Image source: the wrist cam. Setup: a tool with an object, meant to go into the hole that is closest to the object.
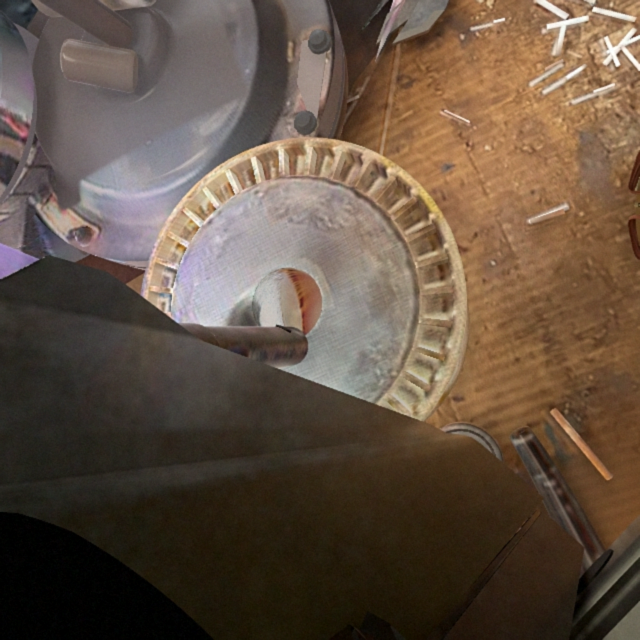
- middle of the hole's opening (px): [286, 304]
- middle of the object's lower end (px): [290, 346]
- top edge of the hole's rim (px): [295, 267]
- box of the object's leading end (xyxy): [271, 326, 308, 365]
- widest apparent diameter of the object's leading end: 39 px
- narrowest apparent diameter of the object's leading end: 37 px
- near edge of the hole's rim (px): [321, 312]
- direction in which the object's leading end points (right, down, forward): [0.28, 0.01, 0.96]
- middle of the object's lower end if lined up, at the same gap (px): [283, 303]
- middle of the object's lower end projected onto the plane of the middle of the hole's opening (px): [292, 346]
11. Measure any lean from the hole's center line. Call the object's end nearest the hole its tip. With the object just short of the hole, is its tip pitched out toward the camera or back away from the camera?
Back away from the camera
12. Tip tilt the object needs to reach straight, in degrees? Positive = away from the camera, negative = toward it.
-2°
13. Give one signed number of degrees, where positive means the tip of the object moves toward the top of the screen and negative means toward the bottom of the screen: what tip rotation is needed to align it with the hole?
-5
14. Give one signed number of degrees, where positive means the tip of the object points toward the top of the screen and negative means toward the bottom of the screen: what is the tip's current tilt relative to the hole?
5
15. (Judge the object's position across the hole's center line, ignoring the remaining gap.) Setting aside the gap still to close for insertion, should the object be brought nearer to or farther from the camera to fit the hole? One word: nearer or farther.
farther
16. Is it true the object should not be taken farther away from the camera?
No
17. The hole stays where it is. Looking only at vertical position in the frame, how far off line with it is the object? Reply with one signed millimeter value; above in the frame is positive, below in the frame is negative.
-14.3 mm
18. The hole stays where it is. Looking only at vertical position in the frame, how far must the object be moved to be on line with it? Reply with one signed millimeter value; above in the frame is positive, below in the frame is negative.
+14.3 mm
